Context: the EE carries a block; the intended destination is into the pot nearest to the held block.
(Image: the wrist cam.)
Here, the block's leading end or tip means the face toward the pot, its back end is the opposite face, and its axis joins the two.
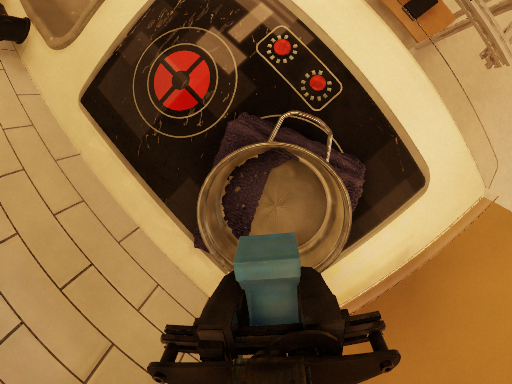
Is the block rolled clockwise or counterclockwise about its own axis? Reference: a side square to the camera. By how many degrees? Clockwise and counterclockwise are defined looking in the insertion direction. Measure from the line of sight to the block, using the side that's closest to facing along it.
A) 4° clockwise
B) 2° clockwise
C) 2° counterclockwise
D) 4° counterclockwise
D
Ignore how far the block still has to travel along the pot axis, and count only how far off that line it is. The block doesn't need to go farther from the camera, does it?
No, it doesn't.
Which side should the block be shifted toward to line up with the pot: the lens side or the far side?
the lens side
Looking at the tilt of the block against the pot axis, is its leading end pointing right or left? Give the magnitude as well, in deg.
Left, 4°
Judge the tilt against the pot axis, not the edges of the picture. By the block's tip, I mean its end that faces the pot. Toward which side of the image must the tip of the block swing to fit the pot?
Right
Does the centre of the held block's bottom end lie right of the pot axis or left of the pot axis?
Right
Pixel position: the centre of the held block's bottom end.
[271, 282]
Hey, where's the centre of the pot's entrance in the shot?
[272, 222]
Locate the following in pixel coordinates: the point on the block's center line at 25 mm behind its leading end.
[271, 311]
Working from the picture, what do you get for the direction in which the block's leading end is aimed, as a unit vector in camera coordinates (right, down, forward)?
[0.05, -0.27, 0.96]
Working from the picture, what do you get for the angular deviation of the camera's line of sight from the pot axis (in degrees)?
23°
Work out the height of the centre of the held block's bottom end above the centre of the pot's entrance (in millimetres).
24.9 mm
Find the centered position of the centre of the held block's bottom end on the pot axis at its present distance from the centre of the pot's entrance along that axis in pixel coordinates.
[269, 241]
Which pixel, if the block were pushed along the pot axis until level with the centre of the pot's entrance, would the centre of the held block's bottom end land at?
[274, 259]
